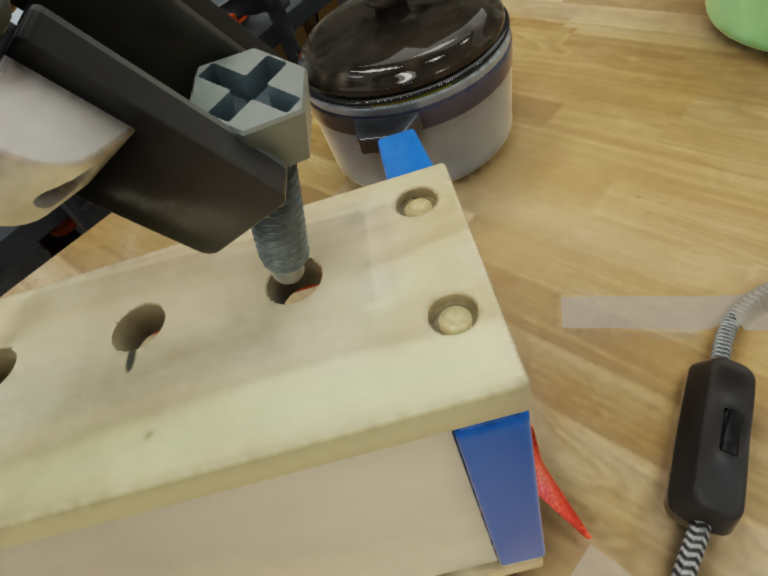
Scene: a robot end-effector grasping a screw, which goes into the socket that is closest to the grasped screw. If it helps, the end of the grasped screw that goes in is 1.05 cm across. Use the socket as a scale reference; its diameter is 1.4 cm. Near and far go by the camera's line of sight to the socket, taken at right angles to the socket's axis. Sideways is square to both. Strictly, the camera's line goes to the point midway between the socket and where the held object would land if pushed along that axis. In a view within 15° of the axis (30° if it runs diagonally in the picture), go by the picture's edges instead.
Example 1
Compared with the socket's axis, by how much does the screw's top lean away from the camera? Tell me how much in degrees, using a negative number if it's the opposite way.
-16
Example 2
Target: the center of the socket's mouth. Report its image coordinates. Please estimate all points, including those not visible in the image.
(293, 280)
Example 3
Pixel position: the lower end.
(288, 271)
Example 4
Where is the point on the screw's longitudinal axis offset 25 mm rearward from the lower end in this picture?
(273, 201)
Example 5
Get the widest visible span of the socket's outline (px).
60
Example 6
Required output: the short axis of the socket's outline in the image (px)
40
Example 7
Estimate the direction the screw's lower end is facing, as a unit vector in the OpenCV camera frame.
[-0.03, 0.52, 0.86]
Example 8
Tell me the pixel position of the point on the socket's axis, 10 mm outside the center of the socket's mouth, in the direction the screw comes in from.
(277, 251)
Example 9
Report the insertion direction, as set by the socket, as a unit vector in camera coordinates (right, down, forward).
[0.25, 0.63, 0.74]
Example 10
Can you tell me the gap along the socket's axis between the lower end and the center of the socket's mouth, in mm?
3.6
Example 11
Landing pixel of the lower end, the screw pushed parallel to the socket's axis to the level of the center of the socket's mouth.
(294, 281)
